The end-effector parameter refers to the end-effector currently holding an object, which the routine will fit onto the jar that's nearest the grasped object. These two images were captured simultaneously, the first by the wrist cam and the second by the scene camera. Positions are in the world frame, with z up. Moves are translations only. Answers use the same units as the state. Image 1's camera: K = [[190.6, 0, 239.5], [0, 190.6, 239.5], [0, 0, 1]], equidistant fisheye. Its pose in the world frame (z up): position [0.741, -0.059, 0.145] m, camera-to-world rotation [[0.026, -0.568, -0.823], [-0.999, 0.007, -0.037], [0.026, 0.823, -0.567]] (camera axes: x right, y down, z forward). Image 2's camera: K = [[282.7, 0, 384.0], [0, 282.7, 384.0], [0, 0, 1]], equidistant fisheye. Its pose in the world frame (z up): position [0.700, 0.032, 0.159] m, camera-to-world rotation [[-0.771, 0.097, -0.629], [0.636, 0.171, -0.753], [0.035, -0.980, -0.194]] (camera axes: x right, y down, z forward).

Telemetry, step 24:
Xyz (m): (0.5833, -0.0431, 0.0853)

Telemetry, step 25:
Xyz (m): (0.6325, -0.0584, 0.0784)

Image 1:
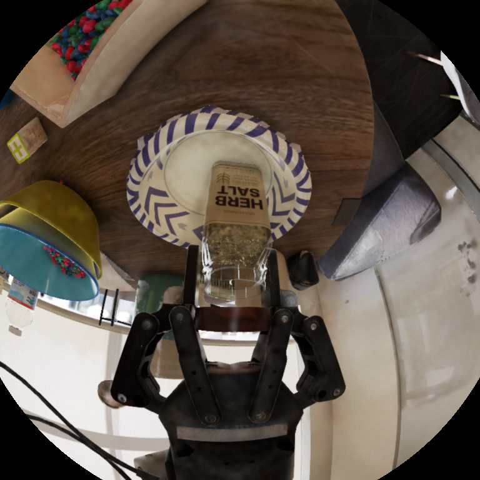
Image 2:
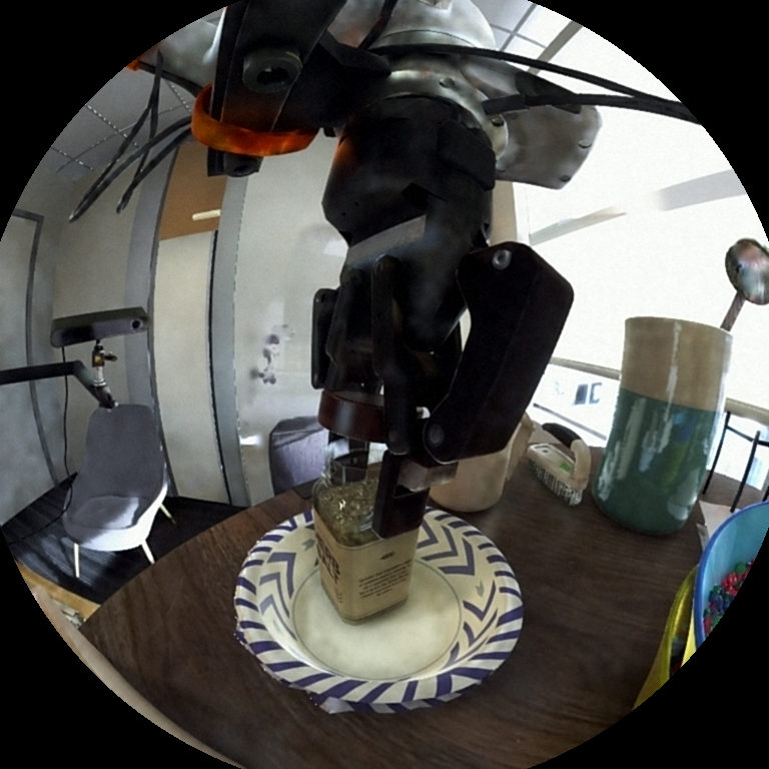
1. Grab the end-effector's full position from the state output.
(0.6325, -0.0584, 0.0784)
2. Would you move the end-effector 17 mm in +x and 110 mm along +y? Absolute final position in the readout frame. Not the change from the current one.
(0.6495, 0.0516, 0.0784)
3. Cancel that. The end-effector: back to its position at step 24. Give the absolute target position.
(0.5833, -0.0431, 0.0853)
